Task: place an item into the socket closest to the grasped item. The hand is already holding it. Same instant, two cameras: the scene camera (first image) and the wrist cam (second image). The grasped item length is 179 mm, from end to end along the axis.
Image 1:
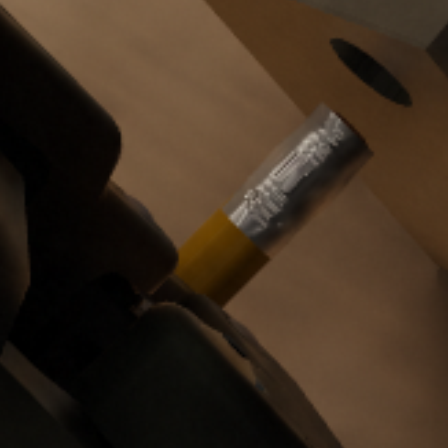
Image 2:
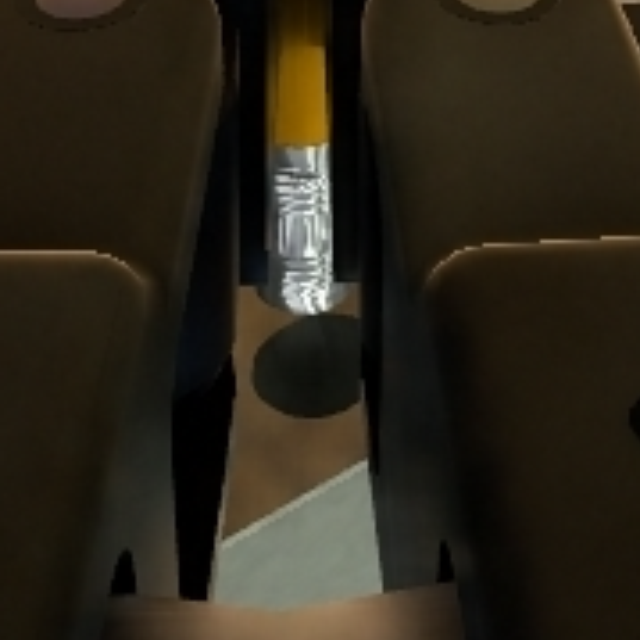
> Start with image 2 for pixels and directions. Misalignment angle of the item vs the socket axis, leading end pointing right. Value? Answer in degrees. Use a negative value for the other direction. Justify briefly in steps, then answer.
Leading end at (303, 286)
20 mm back along its center line: (299, 67)
If it were straight, that would be at (251, 94)
The difference has a component of 53.5 px right
At about 14.06 px/mm, that's 53.5 / 14.06 = 3.8 mm
Its tail end leans asin(3.8 / 20) = 11° that way, so its leading end points left
Answer: -11

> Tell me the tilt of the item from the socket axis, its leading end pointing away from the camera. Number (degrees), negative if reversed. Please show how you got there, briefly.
If it were straight, the item would be seen about 44° from end-on
It's seen about 51° from end-on
Its tail end leans 51 - 44 = 7° away from the camera, so its leading end points towards the camera
Answer: -7

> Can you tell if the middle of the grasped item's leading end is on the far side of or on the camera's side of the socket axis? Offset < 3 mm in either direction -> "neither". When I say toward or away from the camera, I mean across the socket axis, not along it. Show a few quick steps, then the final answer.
Image 2: leading end at (303, 286), socket at (318, 363)
Image 1: leading end at (351, 124), socket at (370, 72)
Let g be the gap along the axis, d the offset away from image 2's camera, and s the offset to the right in image 2
s ≈ 0.4 mm
In image 2 it looks 6.0 mm out along the axis: 0.66 g + 0.75 d = 6.0
In image 1 it looks 5.4 mm out along the axis: 0.97 g + 0.19 d + 0.14 s = 5.4
Solving: g = 4.8 mm, d = 3.8 mm
Answer: Far side
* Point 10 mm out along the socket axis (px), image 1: (309, 146)
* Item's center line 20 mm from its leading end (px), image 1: (215, 262)
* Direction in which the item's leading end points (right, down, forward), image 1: [0.70, -0.71, 0.03]
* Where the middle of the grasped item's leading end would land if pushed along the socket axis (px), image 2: (314, 327)
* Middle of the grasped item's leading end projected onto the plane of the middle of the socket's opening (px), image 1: (380, 90)

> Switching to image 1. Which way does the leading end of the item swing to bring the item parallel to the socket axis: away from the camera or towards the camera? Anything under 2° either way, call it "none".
Away
